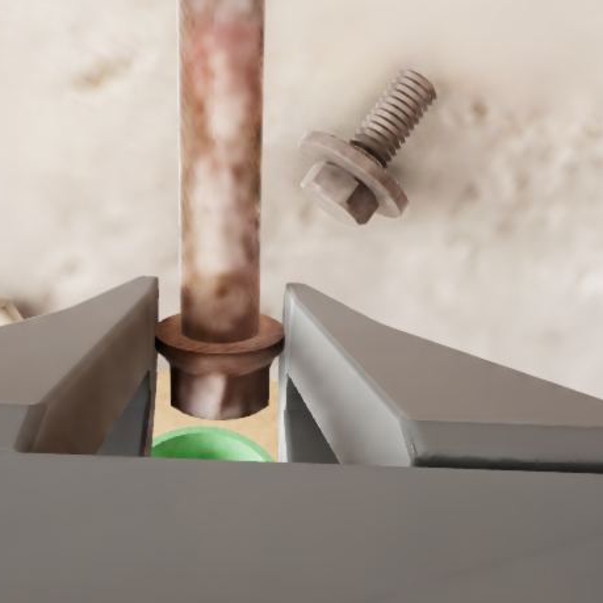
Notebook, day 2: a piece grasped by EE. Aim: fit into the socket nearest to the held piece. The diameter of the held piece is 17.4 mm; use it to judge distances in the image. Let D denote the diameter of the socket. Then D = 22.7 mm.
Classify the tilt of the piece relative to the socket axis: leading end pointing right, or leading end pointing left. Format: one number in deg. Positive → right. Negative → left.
-1
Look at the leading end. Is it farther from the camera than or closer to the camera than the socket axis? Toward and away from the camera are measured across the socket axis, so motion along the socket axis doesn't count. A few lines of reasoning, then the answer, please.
Leading end at (219, 401), socket at (200, 499)
Gap along the axis ≈ 16.4 mm
Pushed straight in, it lands at (220, 465)
Its miss has a component of 32.9 px farther from the camera
Scale that way ≈ 5.98 px/mm
Offset = 32.9 / 5.98 = 5.5 mm
Final answer: farther
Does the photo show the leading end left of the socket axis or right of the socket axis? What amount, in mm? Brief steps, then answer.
Leading end at (219, 401), socket at (200, 499)
Gap along the axis ≈ 16.4 mm
Pushed straight in, it lands at (220, 465)
Its miss has a component of 21.0 px right
Scale that way ≈ 6.94 px/mm
Offset = 21.0 / 6.94 = 3.0 mm
Final answer: 3.0 mm right
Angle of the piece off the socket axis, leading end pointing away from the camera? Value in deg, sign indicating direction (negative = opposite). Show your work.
If it were straight, the piece would be seen about 35° from end-on
It's seen about 66° from end-on
Its rear end leans 66 - 35 = 31° farther from the camera, so its leading end points closer to the camera
Final answer: -31
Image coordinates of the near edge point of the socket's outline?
(201, 572)
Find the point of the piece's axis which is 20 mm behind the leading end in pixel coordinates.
(220, 256)
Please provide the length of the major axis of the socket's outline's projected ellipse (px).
160
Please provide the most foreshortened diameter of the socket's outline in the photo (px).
138
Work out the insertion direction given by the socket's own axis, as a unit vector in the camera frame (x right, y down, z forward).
[-0.02, 0.59, 0.81]
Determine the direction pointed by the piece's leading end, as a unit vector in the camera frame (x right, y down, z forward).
[-0.02, 0.92, 0.38]
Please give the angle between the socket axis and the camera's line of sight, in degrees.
30
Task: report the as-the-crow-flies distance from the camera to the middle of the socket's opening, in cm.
15.5 cm
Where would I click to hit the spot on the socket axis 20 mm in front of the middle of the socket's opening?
(197, 420)
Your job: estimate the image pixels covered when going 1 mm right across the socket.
7.0
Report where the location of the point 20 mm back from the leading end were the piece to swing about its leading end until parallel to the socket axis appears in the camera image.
(218, 304)
